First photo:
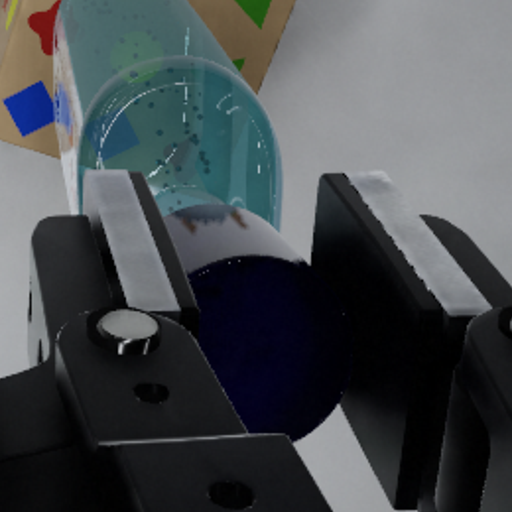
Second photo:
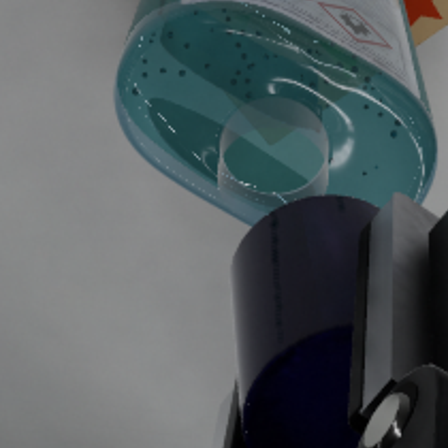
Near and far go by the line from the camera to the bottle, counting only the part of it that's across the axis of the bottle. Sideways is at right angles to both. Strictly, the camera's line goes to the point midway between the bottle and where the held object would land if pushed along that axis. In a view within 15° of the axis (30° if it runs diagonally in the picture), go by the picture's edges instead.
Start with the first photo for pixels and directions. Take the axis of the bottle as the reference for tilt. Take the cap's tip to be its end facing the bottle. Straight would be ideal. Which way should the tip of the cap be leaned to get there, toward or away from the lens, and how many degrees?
Toward the lens, 7°

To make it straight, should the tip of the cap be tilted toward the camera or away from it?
The tip should be tilted 7° toward the camera.

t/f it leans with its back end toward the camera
true

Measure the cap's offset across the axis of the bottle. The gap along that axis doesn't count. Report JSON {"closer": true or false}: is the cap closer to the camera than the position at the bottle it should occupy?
{"closer": true}

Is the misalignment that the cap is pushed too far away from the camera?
No

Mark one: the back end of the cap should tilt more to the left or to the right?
left
